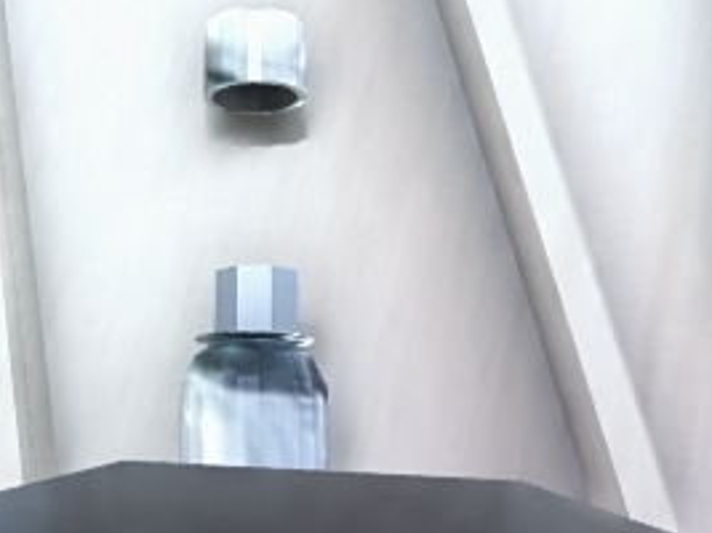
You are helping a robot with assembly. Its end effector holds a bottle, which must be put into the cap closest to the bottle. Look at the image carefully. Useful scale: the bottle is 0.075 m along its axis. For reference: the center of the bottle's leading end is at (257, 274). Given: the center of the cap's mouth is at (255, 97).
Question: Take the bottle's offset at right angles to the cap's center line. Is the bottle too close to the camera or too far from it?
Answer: Too close
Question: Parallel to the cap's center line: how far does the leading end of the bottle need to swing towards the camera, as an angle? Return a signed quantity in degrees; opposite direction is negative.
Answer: 1
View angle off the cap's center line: 71°
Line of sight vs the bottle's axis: 78°
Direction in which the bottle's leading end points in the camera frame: [0.02, -0.92, 0.38]
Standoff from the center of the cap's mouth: 31.8 mm
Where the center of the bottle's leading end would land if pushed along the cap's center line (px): (255, 79)
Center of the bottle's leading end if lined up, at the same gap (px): (256, 284)
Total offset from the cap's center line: 9.0 mm
